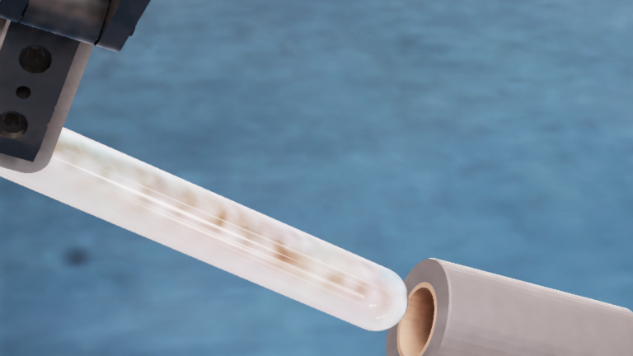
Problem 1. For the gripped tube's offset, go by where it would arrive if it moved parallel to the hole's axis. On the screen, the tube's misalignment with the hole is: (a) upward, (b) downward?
(a) upward
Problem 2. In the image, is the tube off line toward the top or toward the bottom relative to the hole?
Toward the top
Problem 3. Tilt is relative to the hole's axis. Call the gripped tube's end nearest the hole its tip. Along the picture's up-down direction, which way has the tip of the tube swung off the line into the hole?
Downward
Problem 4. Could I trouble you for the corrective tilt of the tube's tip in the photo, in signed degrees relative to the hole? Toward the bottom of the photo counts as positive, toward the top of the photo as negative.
-8°
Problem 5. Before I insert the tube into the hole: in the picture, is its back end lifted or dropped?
Lifted
